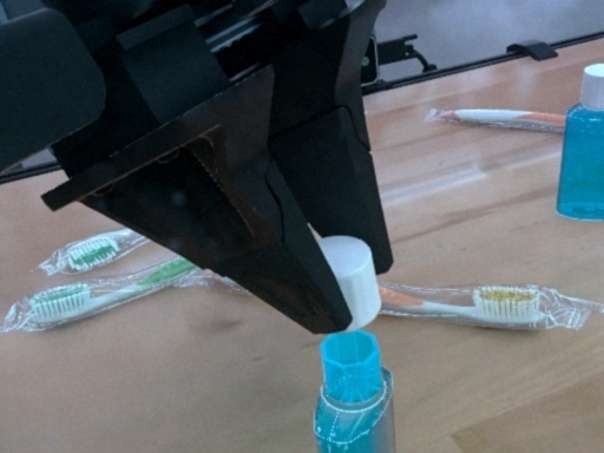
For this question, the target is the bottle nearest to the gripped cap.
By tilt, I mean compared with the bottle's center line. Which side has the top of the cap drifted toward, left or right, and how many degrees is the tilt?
Left, 5°
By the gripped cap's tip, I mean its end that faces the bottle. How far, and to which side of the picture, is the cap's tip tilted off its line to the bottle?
5° to the right
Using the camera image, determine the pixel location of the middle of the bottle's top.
(349, 347)
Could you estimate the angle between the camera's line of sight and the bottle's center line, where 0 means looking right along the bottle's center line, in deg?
49
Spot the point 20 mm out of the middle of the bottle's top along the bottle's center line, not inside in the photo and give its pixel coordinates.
(345, 293)
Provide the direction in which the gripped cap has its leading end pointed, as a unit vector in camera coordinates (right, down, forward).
[0.19, 0.85, 0.49]
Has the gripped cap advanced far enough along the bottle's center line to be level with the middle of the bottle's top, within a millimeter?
No
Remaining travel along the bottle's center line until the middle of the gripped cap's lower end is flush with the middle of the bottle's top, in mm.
14.0 mm
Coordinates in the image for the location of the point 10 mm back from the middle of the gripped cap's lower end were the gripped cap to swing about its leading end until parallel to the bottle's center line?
(338, 280)
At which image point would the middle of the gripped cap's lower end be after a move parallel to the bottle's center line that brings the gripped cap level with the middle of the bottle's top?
(344, 345)
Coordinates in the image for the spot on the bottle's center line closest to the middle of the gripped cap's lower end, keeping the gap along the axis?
(346, 310)
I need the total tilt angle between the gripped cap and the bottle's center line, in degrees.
5
